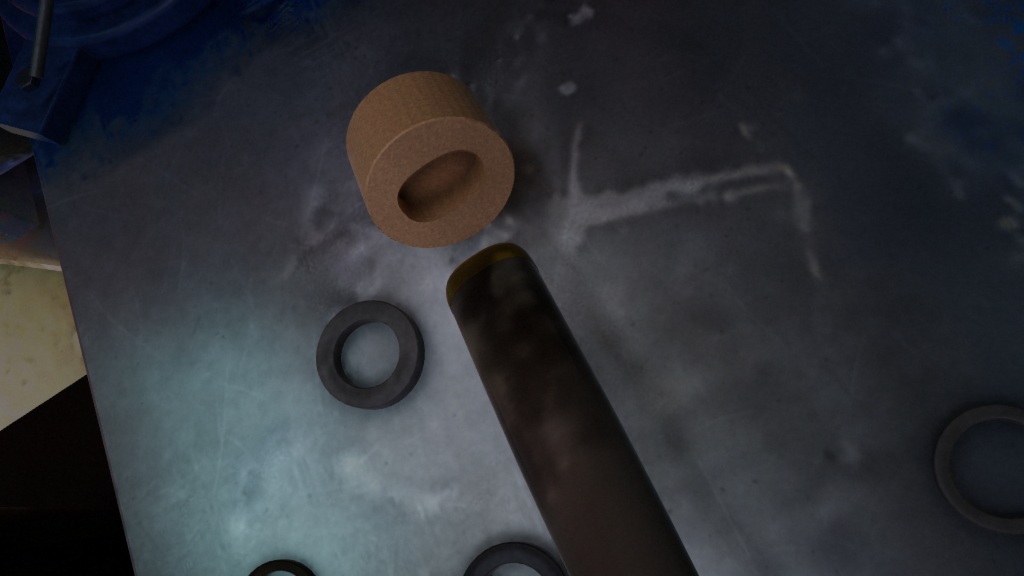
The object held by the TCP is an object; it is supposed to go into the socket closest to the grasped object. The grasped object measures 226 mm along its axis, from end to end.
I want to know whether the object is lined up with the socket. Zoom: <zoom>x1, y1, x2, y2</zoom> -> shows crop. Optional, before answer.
<zoom>120, 16, 680, 576</zoom>
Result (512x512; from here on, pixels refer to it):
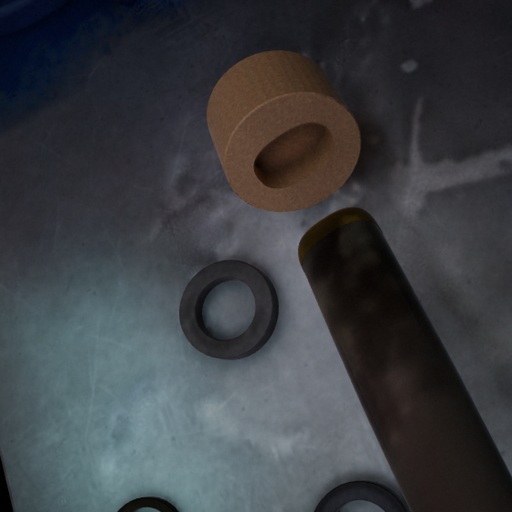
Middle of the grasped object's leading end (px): (334, 234)
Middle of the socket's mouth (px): (294, 156)
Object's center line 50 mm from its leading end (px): (380, 327)
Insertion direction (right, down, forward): [-0.34, -0.64, 0.69]
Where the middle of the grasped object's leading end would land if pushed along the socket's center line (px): (309, 184)
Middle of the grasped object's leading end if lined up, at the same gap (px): (320, 206)
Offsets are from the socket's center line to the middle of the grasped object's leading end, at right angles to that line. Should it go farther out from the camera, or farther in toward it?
Farther in toward the camera, 15.0 mm.
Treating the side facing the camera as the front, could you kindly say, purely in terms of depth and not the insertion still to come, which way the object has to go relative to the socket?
Toward the front
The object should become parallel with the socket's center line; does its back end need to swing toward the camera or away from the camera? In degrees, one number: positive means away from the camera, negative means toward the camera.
5
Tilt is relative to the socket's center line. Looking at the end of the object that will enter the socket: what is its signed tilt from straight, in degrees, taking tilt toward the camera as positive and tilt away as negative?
-5°
